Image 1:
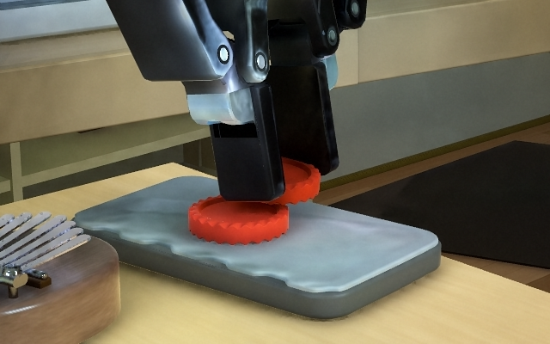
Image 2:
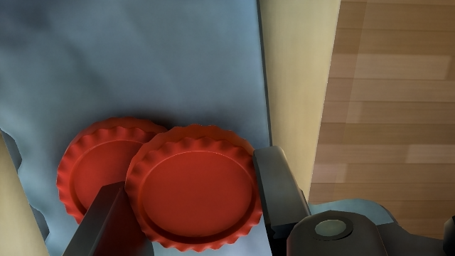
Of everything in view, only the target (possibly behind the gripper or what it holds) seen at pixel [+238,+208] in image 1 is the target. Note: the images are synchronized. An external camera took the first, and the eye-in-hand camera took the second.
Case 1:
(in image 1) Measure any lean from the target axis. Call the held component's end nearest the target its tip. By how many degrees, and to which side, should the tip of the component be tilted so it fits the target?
4° to the right

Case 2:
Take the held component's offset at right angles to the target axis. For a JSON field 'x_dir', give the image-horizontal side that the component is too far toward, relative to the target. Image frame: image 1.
right

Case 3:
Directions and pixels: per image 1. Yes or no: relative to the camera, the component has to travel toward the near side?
Yes

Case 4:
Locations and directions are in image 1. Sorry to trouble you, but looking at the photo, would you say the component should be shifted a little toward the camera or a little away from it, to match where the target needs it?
toward

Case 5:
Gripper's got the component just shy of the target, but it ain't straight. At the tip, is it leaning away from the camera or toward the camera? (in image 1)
Away
